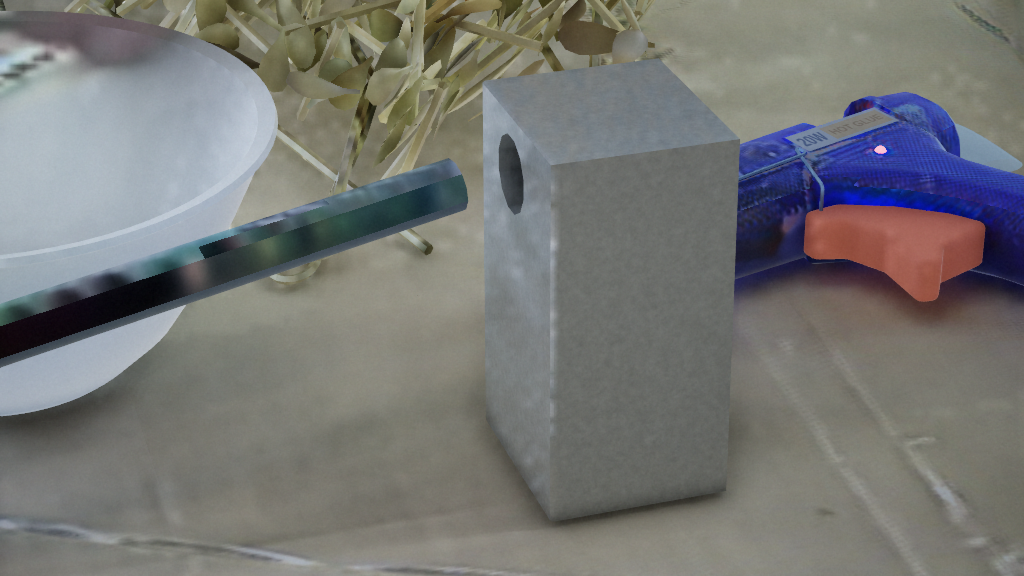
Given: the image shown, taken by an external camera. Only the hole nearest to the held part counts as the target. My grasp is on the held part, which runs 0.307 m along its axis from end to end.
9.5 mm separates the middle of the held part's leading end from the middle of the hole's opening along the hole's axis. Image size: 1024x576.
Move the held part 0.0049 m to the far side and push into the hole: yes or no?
No. That move goes the wrong way. Tilt the held part's tail end 10° toward the top of the picture and 7° to the far side, pivoting on its leading end. Move the held part 0.0049 m to the near side. Then guide it straight in.
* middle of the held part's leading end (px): (454, 184)
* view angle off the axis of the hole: 74°
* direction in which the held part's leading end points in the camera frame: [0.87, -0.31, 0.38]
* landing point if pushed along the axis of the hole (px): (504, 177)
